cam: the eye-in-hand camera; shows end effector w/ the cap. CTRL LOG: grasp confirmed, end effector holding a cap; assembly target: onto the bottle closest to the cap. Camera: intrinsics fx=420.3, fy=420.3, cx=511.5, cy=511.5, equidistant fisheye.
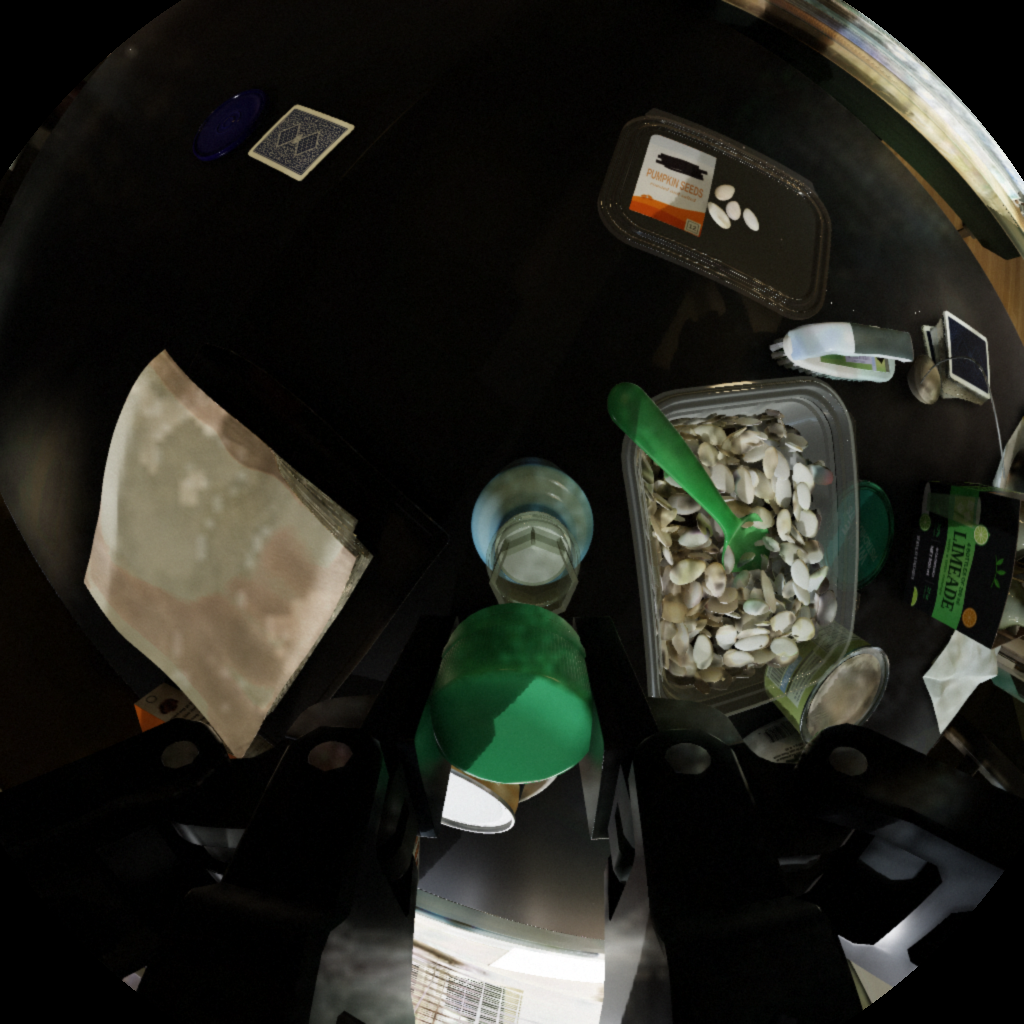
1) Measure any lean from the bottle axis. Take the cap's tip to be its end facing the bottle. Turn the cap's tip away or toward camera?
away
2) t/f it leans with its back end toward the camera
false
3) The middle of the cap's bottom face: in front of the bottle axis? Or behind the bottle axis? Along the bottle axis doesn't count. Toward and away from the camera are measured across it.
Behind
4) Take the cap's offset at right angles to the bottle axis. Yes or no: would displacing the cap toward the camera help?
Yes
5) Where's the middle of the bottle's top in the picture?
(533, 582)
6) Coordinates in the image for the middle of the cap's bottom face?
(514, 663)
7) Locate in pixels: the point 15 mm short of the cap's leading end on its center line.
(512, 720)
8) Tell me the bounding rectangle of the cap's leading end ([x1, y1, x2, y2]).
[445, 602, 584, 714]
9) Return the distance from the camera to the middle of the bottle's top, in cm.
9.8 cm
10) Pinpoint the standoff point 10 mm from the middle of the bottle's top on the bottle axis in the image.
(534, 598)
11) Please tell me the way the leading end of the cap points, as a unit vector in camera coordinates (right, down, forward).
[0.03, -0.26, 0.97]
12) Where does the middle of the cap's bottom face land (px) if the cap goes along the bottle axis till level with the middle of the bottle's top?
(518, 607)
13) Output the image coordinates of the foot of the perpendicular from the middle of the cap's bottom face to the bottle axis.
(534, 632)
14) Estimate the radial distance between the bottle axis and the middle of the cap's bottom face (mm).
7 mm
